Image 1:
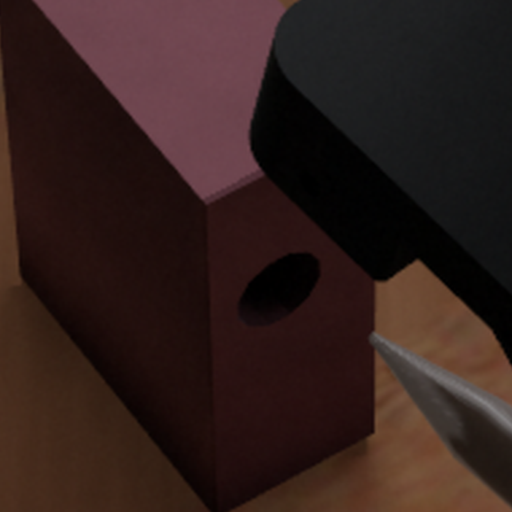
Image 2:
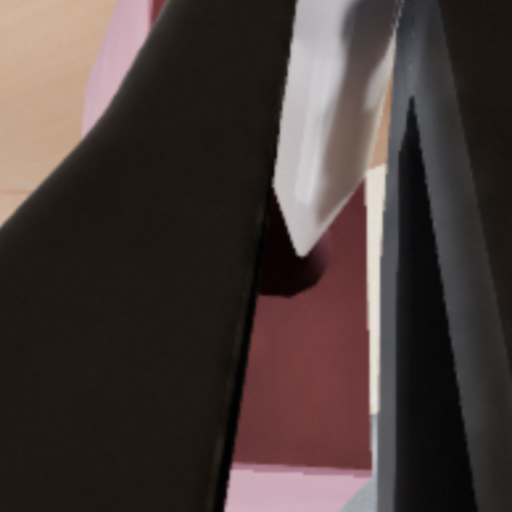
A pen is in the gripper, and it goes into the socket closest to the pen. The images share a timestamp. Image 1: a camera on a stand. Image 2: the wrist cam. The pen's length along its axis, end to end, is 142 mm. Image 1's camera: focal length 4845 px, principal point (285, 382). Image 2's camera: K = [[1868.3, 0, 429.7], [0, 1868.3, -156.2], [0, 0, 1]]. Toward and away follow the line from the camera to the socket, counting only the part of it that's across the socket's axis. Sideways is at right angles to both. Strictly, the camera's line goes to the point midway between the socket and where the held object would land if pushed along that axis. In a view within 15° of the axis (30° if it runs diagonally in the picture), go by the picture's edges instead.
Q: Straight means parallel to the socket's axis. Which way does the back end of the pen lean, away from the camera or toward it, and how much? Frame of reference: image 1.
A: Away from the camera, 8 degrees.
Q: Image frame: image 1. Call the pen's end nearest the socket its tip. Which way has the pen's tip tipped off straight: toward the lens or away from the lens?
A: Toward the lens, by 8°.
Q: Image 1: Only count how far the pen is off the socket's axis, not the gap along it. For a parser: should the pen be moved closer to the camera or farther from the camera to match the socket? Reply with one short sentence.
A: It should be moved farther from the camera.
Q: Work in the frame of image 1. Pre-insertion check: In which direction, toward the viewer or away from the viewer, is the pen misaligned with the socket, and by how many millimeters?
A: Toward the viewer, 5.9 mm
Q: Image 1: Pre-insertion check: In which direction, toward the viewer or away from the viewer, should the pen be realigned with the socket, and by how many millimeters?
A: Away from the viewer, 5.9 mm
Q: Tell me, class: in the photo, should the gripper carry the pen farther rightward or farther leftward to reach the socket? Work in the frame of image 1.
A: It should carry it farther leftward.
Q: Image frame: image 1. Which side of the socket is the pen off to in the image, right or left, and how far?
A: Right, 4.3 mm
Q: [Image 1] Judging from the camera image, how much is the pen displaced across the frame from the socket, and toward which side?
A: 4.3 mm toward the right
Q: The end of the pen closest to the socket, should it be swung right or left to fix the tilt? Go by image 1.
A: It should be swung right.
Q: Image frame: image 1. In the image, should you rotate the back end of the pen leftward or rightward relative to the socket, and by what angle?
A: Leftward, 8°
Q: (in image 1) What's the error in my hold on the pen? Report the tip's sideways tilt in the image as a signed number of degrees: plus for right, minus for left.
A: -8°
